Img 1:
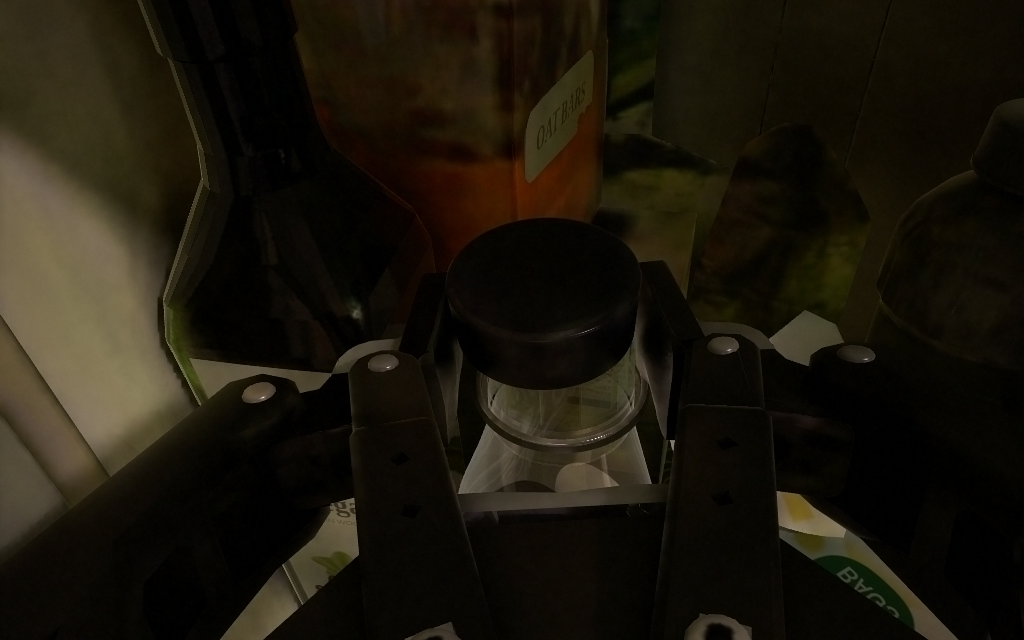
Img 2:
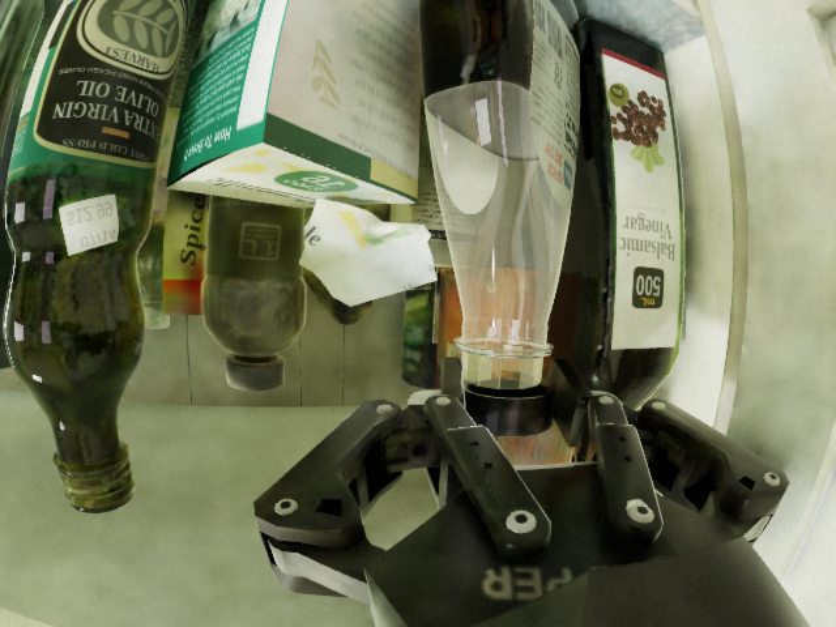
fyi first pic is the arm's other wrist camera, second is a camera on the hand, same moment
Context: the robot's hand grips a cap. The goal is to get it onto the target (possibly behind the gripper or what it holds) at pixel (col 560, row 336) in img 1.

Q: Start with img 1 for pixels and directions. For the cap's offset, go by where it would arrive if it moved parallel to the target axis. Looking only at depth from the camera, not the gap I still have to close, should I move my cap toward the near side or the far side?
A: Toward the far side.
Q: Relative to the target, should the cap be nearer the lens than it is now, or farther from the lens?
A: Farther
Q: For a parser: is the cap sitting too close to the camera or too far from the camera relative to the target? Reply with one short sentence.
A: It is too close to the camera.
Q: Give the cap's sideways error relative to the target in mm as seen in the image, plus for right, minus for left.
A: -3 mm
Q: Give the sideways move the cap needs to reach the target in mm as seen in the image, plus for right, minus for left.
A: +3 mm
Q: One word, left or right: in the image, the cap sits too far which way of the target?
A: left
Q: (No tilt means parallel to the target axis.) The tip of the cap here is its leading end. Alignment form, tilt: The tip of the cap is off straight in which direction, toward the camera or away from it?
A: The tip is off straight by 3° away from the camera.
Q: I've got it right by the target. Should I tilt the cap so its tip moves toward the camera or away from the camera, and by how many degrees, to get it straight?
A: Tip toward the camera, 3°
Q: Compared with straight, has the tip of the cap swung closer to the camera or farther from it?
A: farther
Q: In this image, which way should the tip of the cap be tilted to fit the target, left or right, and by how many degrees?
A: Left, 2 degrees
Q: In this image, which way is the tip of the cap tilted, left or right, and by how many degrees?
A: Right, 2 degrees
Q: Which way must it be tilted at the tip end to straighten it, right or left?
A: left
